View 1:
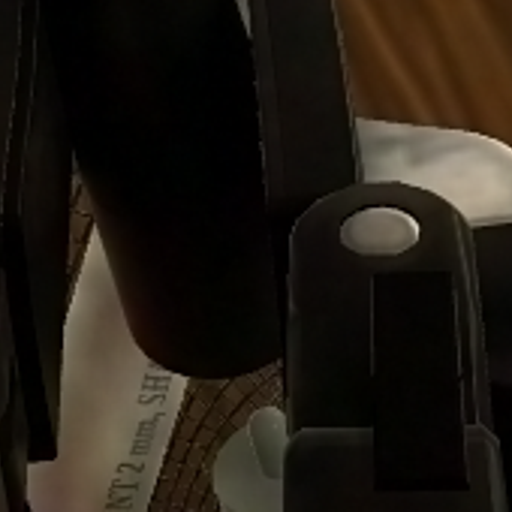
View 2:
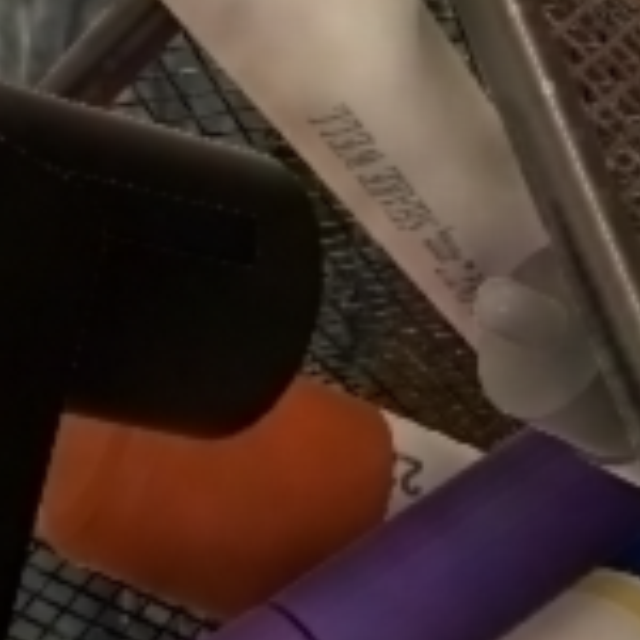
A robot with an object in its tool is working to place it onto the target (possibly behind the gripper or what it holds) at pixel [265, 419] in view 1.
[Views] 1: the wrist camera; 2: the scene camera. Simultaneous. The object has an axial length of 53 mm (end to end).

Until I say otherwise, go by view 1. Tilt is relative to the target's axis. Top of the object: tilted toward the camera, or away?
Away
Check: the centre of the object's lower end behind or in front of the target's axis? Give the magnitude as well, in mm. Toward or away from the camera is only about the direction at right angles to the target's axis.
0.1 mm behind
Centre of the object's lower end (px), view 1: [225, 296]
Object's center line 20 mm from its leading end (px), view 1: [180, 151]
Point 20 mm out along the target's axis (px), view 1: [232, 323]
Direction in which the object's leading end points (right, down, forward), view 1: [0.21, 0.76, 0.61]
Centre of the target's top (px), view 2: [485, 305]
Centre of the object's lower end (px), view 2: [226, 297]
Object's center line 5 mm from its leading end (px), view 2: [164, 282]
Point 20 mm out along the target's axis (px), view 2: [281, 300]
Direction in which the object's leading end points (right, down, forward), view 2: [0.73, 0.10, 0.67]
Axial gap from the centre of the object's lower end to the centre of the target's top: 24.9 mm
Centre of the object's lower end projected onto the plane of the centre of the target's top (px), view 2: [487, 303]
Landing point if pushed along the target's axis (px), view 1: [267, 418]
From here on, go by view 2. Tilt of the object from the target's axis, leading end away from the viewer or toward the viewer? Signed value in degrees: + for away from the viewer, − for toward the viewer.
-1
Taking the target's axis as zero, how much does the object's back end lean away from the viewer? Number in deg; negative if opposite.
1
